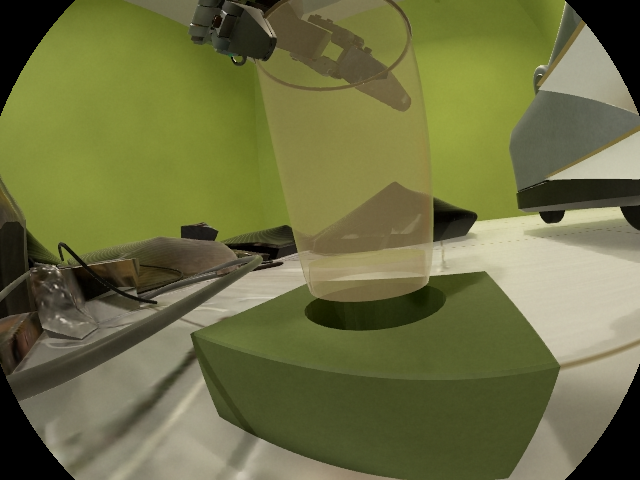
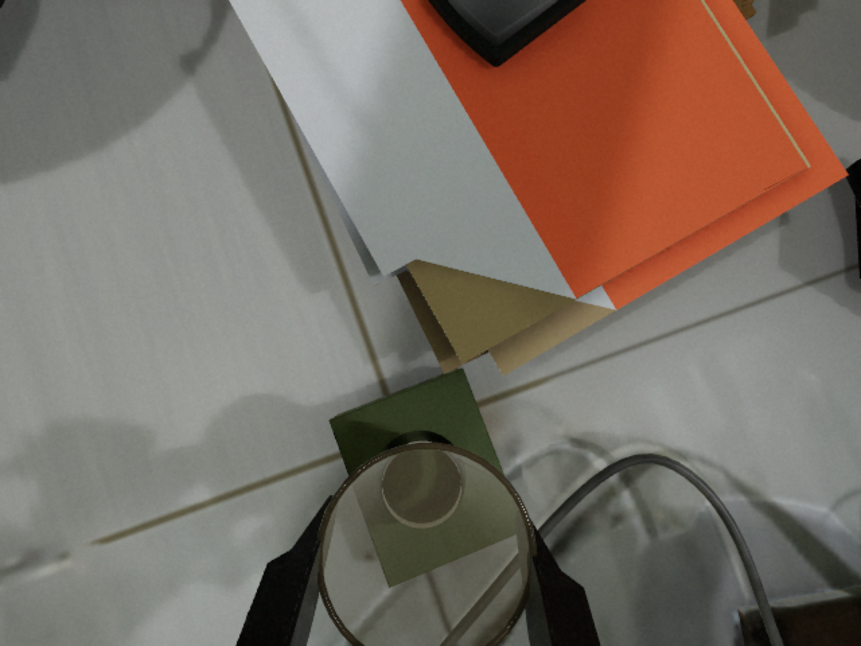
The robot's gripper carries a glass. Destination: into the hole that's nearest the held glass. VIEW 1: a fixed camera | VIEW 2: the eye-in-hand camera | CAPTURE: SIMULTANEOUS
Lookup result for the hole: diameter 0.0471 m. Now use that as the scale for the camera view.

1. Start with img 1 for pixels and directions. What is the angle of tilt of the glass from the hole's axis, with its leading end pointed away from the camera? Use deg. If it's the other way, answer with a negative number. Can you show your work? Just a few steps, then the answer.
Leading end at [369, 283]
50 mm back along its center line: [350, 136]
If it were straight, that would be at [349, 136]
The difference has a component of 0.3 px further from the camera
At about 1.1 px/mm, that's 0.3 / 1.1 = 0.3 mm
Its back end leans asin(0.3 / 50) = 0° that way
=> 0
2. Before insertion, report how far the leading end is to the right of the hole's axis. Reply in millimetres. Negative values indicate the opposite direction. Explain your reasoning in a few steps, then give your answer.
Leading end at [369, 283], hole at [374, 300]
Gap along the axis ≈ 6.2 mm
Pushed straight in, it lands at [370, 301]
Its miss has a component of 3.9 px to the left
Scale that way ≈ 2.98 px/mm
Offset = 3.9 / 2.98 = 1.3 mm
=> -1.3
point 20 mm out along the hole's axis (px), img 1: [368, 241]
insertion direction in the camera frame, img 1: [0.13, 0.99, 0.02]
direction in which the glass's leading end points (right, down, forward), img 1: [0.12, 0.99, 0.02]
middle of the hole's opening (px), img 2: [419, 477]
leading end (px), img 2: [421, 482]
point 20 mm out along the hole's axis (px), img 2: [420, 487]
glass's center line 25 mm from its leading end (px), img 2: [422, 495]
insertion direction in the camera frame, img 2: [-0.04, 0.10, 0.99]
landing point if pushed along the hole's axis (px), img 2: [421, 479]
